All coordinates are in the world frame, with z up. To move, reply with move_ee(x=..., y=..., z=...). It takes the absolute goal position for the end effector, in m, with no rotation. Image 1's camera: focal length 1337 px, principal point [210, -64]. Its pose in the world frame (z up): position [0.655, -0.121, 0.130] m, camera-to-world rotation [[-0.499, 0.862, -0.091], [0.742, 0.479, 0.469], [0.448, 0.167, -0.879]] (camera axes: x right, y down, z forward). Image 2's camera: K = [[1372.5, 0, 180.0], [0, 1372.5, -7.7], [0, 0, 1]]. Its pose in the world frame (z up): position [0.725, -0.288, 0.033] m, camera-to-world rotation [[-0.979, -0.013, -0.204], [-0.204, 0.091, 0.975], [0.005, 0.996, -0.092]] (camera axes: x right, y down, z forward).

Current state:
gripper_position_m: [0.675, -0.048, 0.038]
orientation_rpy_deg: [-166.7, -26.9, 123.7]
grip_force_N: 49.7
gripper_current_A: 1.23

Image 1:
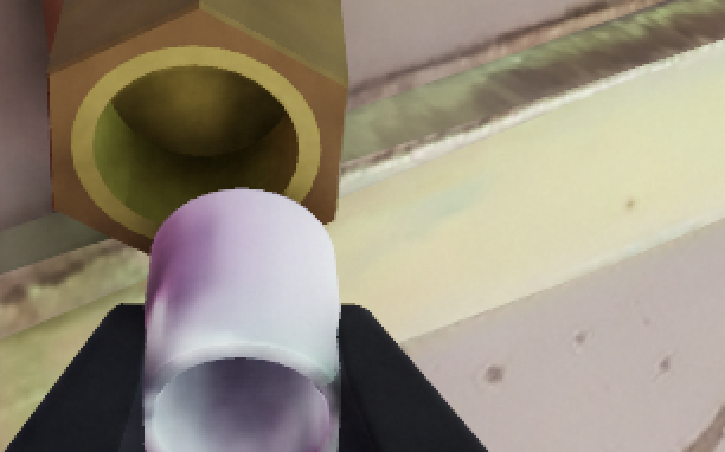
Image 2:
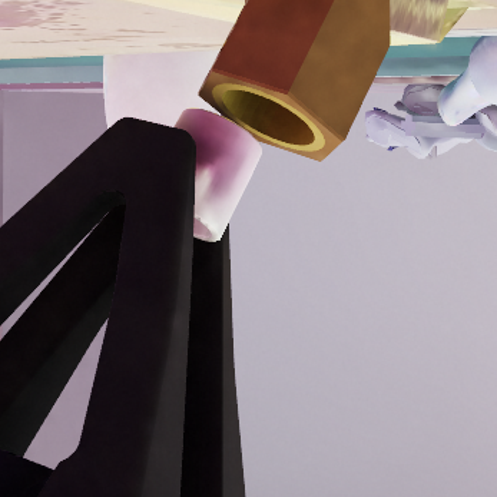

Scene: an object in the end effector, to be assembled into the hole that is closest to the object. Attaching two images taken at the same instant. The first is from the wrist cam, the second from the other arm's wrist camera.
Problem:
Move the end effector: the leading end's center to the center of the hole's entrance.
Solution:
move_ee(x=0.669, y=-0.056, z=0.036)
